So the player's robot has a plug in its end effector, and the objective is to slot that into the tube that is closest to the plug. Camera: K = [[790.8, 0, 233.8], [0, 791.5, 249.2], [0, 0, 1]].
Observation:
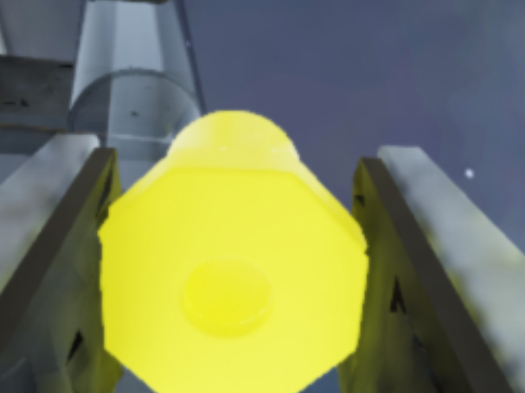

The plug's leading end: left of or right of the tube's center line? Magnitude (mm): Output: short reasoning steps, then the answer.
Leading end at (232,176), tube at (138,137)
Gap along the axis ≈ 14.6 mm
Pushed straight in, it lands at (219,120)
Its miss has a component of 82.2 px right
Scale that way ≈ 7.6 px/mm
Offset = 82.2 / 7.6 = 10.8 mm
Answer: 10.8 mm right
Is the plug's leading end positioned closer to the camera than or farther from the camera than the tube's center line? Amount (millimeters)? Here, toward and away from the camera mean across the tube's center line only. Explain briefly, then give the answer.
Leading end at (232,176), tube at (138,137)
Gap along the axis ≈ 14.6 mm
Pushed straight in, it lands at (219,120)
Its miss has a component of 6.3 px closer to the camera
Scale that way ≈ 6.87 px/mm
Offset = 6.3 / 6.87 = 0.9 mm
Answer: 0.9 mm closer
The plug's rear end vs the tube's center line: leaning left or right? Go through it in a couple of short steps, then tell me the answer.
Leading end at (232,176)
20 mm back along its center line: (229,253)
If it were straight, that would be at (256,279)
The difference has a component of 24.2 px left
At about 10.48 px/mm, that's 24.2 / 10.48 = 2.3 mm
Its rear end leans asin(2.3 / 20) = 7° that way, so its leading end points right
Answer: Left
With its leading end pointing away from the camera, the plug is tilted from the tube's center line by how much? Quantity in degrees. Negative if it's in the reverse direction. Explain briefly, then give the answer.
Leading end at (232,176)
20 mm back along its center line: (229,253)
If it were straight, that would be at (256,279)
The difference has a component of 27.1 px closer to the camera
At about 8.39 px/mm, that's 27.1 / 8.39 = 3.2 mm
Its rear end leans asin(3.2 / 20) = 9° that way, so its leading end points farther from the camera
Answer: 9
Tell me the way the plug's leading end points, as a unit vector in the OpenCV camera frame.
[0.01, -0.45, 0.89]
